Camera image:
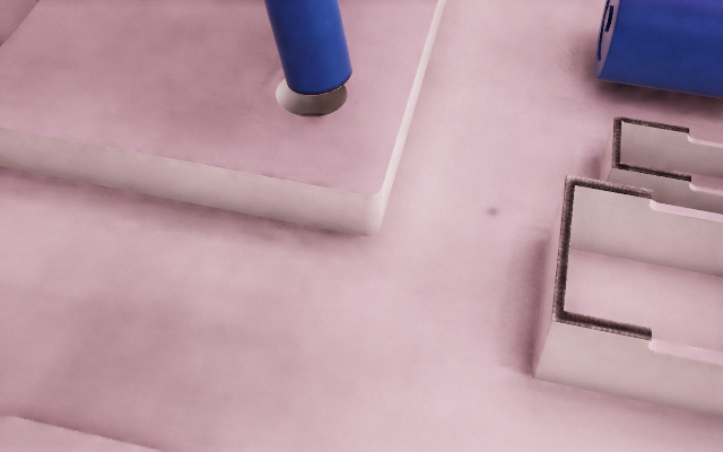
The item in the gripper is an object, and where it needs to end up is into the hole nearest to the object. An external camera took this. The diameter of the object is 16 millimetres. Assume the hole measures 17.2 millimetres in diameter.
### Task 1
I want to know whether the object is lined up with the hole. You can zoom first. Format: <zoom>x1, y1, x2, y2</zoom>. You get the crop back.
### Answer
<zoom>220, 0, 440, 220</zoom>
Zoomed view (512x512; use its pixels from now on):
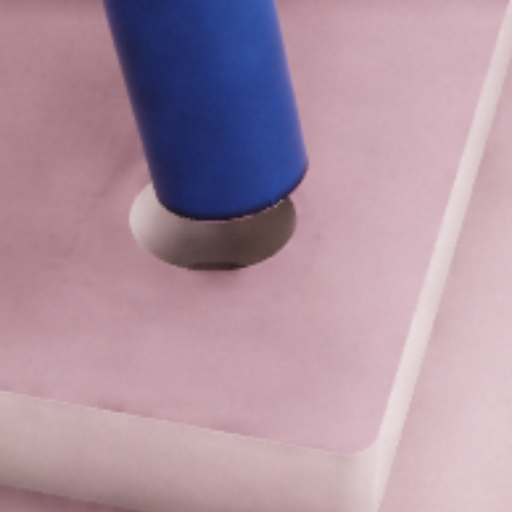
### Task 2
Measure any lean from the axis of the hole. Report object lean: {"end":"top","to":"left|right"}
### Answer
{"end":"top","to":"left"}
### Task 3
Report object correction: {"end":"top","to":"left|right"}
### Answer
{"end":"top","to":"right"}
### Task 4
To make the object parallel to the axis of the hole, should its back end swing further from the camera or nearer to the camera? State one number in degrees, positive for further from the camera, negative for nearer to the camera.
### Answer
-4
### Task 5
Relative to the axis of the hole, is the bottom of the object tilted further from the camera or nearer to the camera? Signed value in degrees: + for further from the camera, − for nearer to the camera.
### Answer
-4
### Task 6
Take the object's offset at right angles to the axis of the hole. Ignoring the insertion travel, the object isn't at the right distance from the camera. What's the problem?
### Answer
It's too close to the camera.
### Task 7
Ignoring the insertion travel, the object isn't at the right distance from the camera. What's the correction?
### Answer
Move it farther from the camera.
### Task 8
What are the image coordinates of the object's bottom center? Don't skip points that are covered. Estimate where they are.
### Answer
(231, 177)
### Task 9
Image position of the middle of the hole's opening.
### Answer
(213, 216)
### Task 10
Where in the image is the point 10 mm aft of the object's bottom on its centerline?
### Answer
(211, 93)
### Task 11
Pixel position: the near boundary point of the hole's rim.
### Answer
(213, 270)
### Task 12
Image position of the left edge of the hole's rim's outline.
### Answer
(130, 216)
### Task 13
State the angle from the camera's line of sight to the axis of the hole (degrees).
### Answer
51
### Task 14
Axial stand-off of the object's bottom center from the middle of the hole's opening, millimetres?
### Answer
8 mm
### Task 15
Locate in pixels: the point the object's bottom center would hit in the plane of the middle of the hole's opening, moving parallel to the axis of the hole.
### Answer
(232, 236)
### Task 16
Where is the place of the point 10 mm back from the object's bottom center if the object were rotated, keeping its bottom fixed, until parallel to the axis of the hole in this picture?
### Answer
(231, 96)
